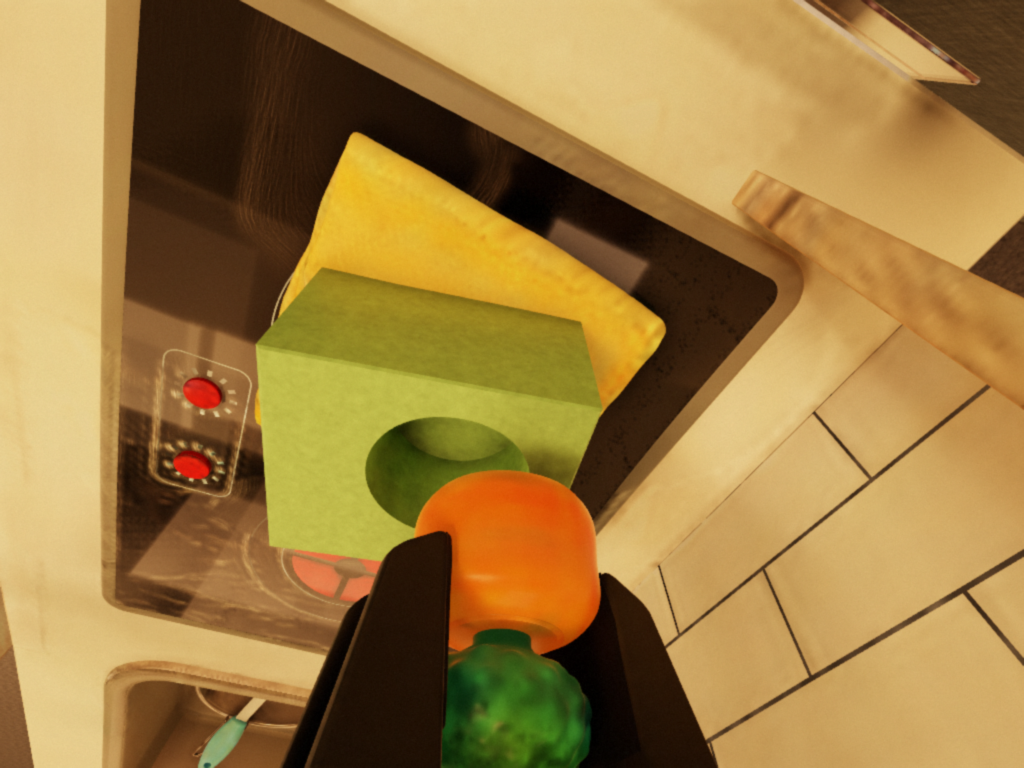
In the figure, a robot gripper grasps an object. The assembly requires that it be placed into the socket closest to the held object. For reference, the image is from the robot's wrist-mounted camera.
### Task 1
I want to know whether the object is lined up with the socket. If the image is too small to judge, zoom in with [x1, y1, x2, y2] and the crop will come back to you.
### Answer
[230, 158, 840, 768]
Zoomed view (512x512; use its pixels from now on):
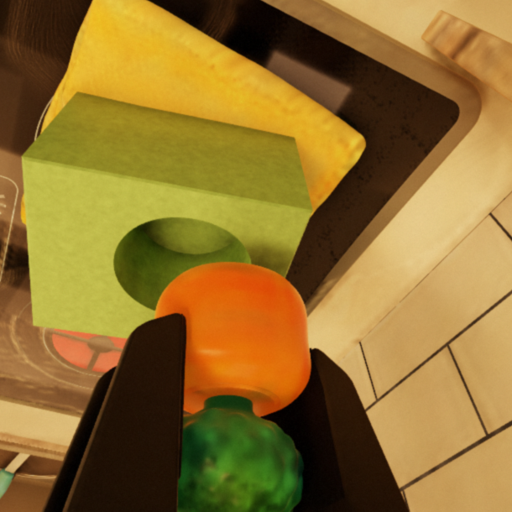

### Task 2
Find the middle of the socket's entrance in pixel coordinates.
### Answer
(183, 271)

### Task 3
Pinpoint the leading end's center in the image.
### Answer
(231, 297)

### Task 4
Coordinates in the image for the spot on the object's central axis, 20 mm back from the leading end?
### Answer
(229, 377)

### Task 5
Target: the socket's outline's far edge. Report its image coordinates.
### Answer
(181, 316)

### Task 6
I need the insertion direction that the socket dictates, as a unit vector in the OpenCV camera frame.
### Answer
[0.00, -0.56, 0.83]

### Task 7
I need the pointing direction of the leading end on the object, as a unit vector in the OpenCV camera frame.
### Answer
[0.02, -0.71, 0.71]

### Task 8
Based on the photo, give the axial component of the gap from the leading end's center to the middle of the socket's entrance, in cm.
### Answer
1.5

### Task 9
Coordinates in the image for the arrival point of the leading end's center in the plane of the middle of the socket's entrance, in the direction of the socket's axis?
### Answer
(232, 256)

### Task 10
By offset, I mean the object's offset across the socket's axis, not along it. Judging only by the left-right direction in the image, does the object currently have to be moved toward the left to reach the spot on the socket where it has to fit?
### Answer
Yes

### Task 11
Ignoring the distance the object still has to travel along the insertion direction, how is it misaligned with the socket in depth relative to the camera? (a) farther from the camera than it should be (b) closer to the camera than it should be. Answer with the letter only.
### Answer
b

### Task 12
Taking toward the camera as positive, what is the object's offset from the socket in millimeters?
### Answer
7 mm

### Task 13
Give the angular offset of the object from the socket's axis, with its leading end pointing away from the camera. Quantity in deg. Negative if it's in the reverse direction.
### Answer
-11

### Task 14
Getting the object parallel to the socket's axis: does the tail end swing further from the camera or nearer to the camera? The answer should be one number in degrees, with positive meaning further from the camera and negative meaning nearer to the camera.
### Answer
-11
